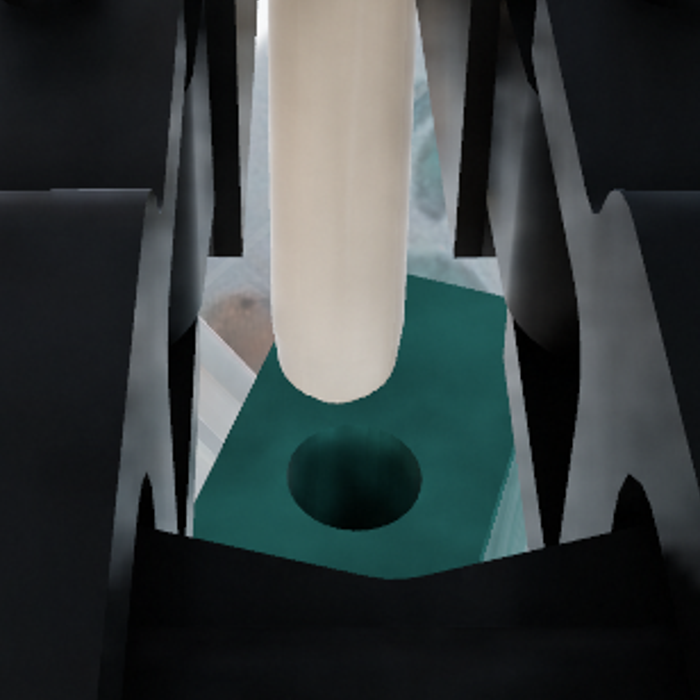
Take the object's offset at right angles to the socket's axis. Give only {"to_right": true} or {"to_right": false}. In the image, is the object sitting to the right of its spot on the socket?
{"to_right": false}
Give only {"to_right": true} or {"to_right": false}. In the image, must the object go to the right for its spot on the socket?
{"to_right": true}
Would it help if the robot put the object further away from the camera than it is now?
Yes
